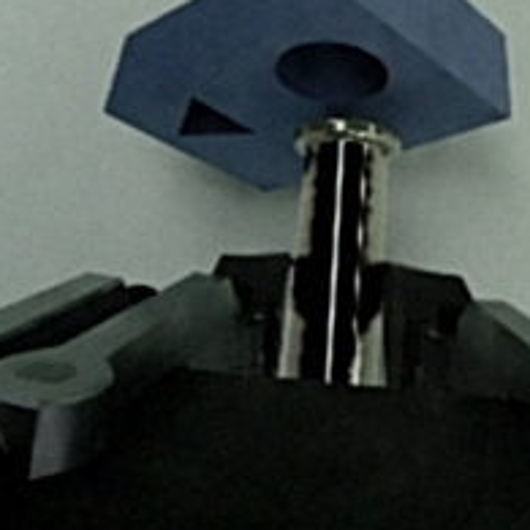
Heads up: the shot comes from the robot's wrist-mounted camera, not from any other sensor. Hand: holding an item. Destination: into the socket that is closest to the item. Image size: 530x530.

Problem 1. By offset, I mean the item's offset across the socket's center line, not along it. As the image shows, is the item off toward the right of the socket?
Yes

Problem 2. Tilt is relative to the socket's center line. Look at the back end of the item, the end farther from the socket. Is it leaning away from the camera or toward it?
Away

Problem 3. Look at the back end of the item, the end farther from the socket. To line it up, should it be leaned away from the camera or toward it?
Toward it

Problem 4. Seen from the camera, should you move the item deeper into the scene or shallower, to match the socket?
Shallower
